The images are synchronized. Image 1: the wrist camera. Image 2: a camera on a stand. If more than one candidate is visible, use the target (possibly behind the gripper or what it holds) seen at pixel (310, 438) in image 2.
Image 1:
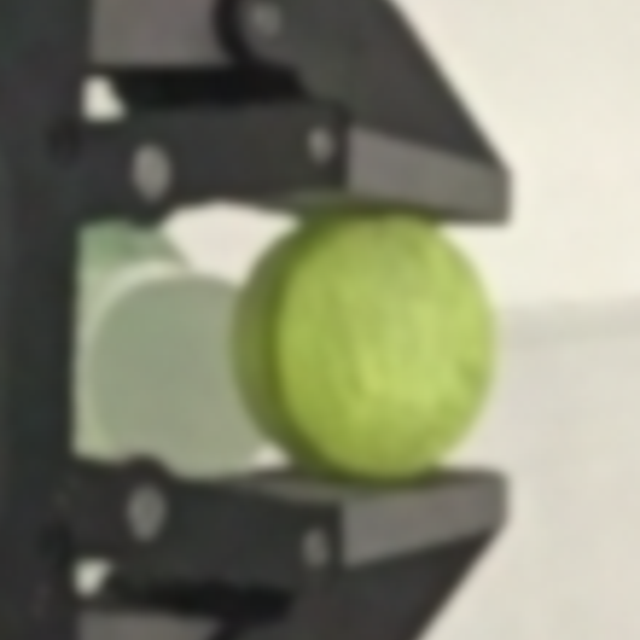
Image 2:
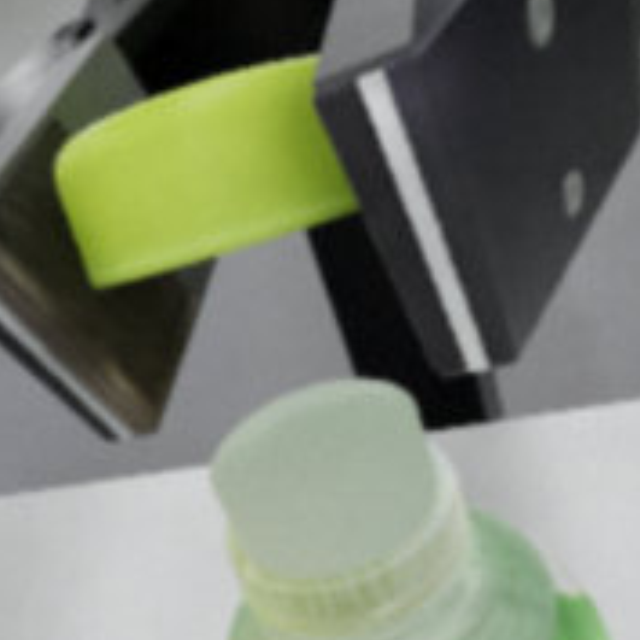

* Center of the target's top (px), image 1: (209, 376)
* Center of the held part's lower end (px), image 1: (346, 344)
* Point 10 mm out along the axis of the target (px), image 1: (251, 376)
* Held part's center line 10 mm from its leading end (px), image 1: (385, 345)
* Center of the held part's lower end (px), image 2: (252, 237)
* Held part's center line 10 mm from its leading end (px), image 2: (218, 128)
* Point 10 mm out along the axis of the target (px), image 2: (282, 367)
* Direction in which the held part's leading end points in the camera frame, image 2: [0.28, 0.92, 0.29]
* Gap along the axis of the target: 26 mm
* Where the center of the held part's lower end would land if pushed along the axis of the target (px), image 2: (334, 450)
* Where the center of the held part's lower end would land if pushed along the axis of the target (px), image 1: (228, 348)
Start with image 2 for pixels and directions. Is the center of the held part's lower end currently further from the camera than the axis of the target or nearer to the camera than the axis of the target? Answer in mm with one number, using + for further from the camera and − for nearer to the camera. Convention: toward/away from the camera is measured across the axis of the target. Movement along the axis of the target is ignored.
-4
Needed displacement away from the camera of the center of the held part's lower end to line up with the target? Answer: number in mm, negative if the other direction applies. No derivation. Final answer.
4
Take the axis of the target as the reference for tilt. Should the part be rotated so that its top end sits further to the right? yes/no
no
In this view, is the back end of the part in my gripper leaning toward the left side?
No
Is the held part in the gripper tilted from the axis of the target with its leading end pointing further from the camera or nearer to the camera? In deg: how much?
12° nearer
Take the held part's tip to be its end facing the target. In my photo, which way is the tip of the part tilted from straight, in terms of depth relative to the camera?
Toward the camera
